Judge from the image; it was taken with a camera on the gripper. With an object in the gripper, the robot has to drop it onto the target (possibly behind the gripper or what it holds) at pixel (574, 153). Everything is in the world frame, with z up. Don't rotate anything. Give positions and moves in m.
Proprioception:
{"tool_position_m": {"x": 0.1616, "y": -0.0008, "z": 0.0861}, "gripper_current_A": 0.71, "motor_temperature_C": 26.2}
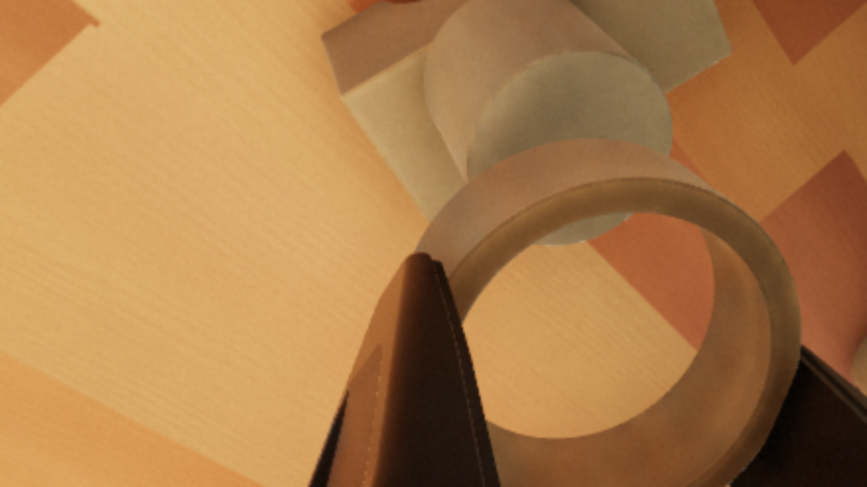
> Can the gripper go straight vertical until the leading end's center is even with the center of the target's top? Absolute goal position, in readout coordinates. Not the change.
{"x": 0.1616, "y": -0.0008, "z": 0.0638}
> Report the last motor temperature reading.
26.2 C
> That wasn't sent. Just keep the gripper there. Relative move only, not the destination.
{"x": 0.0000, "y": 0.0000, "z": 0.0000}
